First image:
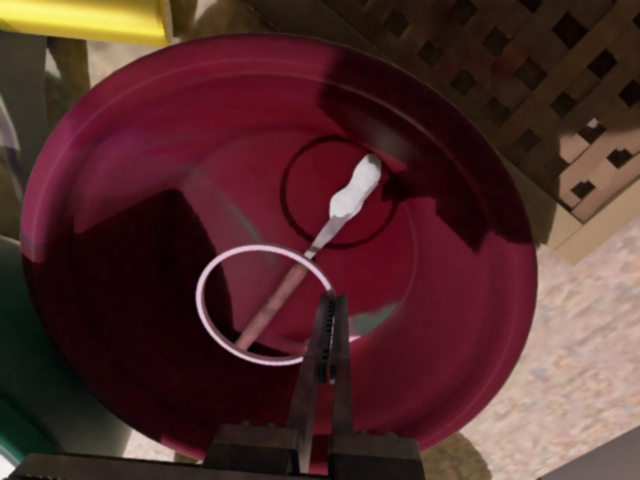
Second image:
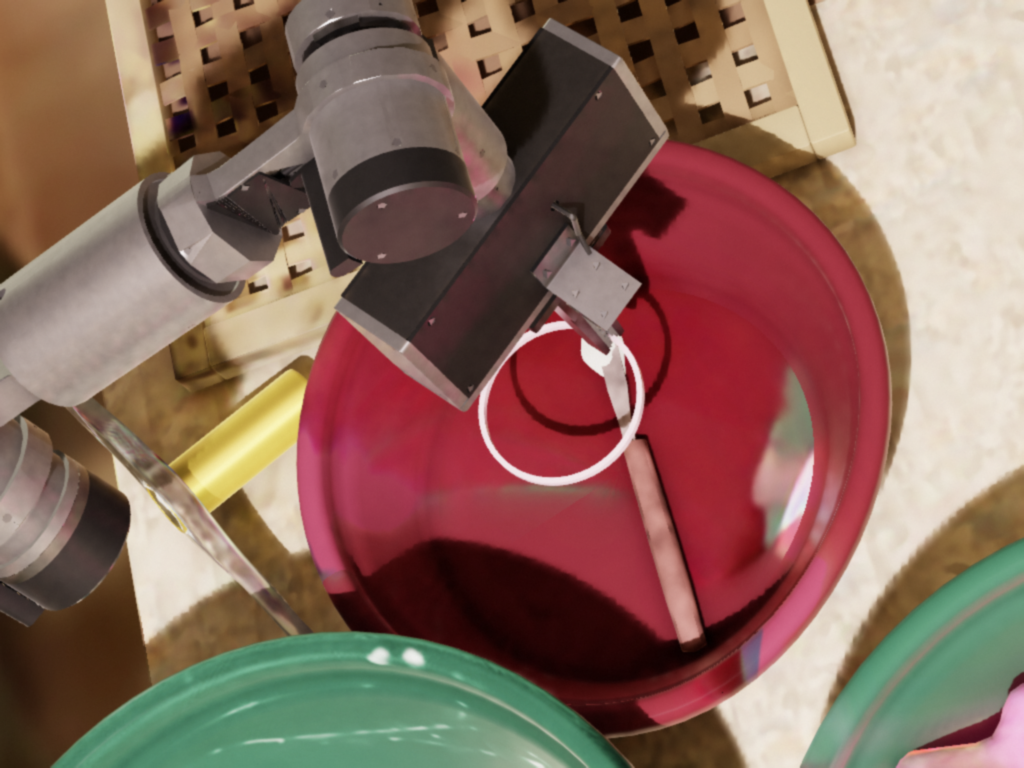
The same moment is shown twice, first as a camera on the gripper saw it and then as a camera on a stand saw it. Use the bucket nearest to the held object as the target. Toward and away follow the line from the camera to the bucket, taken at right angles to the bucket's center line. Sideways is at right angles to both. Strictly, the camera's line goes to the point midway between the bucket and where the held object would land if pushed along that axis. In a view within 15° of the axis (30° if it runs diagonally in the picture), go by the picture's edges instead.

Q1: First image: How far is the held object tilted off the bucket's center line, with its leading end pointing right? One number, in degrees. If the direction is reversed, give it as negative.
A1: 1

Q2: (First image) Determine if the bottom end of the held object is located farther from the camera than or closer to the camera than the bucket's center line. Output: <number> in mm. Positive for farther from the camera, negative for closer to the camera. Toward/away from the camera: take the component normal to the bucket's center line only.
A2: -14

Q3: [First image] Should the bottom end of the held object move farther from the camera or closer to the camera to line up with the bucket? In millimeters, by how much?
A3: 14 mm farther
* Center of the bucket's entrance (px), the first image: (265, 321)
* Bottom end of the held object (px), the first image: (267, 306)
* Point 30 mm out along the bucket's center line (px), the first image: (252, 356)
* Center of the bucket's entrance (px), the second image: (581, 425)
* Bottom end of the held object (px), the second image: (562, 403)
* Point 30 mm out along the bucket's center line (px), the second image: (563, 405)
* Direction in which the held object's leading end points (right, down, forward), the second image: [0.33, 0.34, 0.88]
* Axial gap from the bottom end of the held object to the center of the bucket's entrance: 4 mm
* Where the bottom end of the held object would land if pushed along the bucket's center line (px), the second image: (564, 406)
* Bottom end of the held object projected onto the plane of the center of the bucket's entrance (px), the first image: (269, 303)
